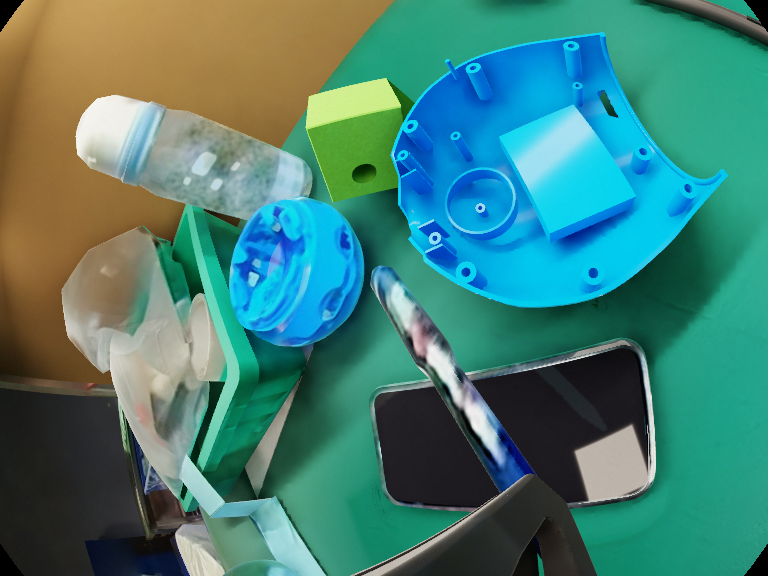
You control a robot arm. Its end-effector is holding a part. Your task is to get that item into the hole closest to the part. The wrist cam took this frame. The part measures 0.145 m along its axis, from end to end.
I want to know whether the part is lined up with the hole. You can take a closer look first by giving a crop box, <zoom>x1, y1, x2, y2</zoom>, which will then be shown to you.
<zoom>250, 100, 580, 430</zoom>
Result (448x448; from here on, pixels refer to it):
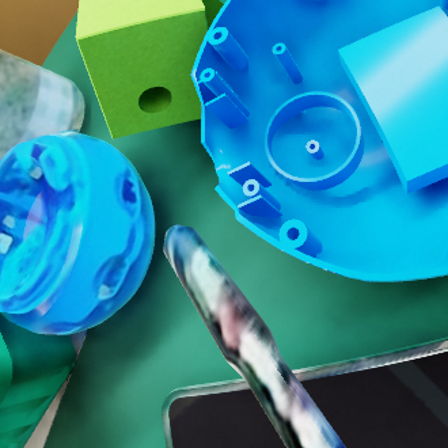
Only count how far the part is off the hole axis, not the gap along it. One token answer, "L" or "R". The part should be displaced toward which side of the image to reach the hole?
R
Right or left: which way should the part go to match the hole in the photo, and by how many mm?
Right, 2 mm
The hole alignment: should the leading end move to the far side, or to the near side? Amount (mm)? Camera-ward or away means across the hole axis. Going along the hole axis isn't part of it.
1 mm to the far side
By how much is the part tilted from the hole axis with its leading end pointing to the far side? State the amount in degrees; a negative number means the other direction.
14
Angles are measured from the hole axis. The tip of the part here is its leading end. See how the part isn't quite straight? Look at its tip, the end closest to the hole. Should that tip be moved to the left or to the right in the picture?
Right
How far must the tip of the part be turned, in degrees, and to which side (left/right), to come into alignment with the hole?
15 degrees, right
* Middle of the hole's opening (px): (155, 100)
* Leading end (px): (173, 232)
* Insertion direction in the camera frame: [-0.15, -0.82, 0.56]
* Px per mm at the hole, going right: 2.3
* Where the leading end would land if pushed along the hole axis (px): (149, 99)
